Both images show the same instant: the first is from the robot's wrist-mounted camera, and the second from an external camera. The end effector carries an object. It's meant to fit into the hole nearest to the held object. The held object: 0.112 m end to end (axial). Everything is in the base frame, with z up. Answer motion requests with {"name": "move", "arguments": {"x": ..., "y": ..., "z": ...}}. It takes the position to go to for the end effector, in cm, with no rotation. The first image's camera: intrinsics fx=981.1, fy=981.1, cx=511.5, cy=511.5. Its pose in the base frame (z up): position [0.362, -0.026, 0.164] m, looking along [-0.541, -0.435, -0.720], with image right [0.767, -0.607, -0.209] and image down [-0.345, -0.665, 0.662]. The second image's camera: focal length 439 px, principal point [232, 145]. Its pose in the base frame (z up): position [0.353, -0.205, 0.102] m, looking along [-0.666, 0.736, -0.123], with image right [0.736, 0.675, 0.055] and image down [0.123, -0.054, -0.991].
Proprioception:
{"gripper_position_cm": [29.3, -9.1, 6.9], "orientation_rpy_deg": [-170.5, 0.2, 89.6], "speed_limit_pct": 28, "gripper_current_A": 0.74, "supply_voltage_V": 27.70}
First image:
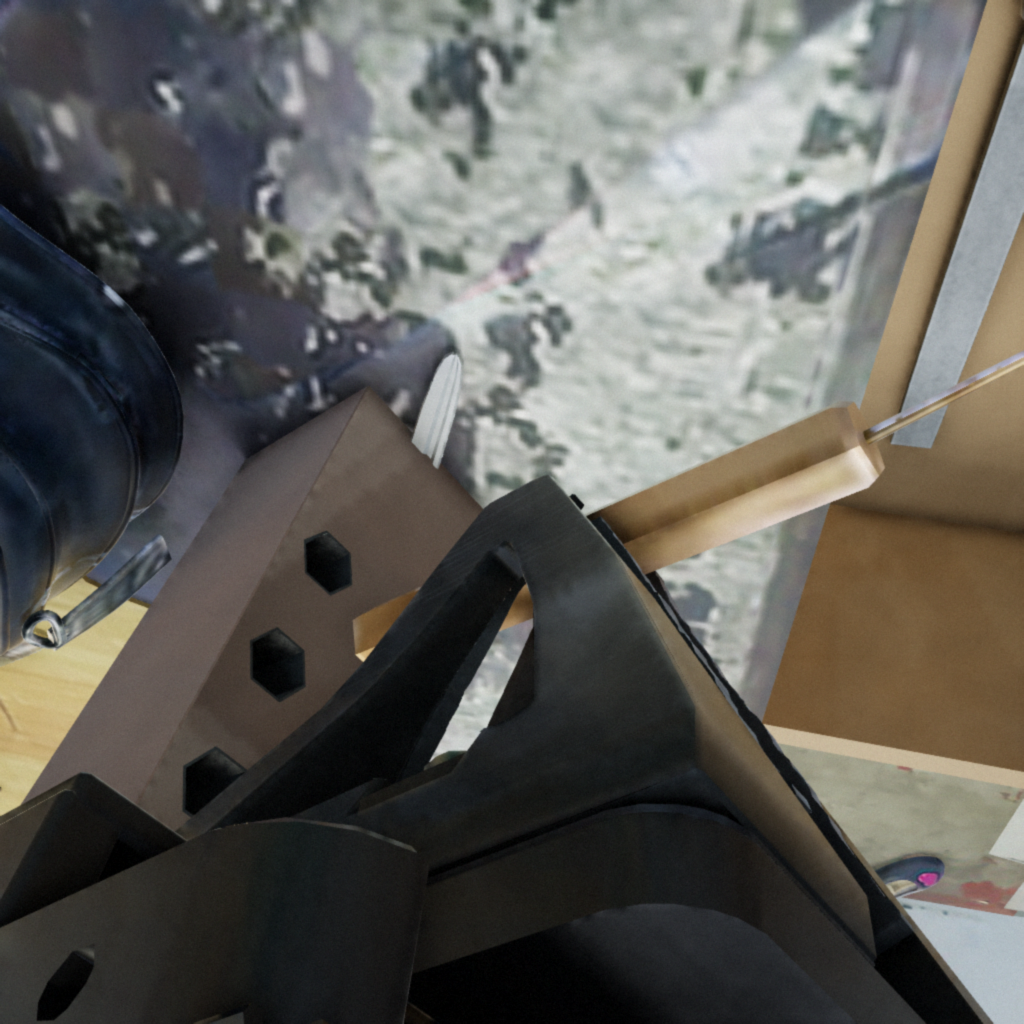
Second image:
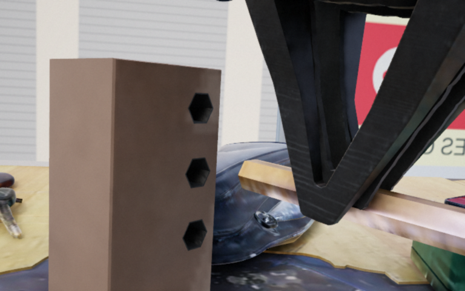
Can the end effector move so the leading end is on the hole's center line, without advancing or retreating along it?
{"name": "move", "arguments": {"x": 29.3, "y": -9.1, "z": 6.5}}
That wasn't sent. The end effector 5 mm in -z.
{"name": "move", "arguments": {"x": 29.3, "y": -9.1, "z": 6.4}}
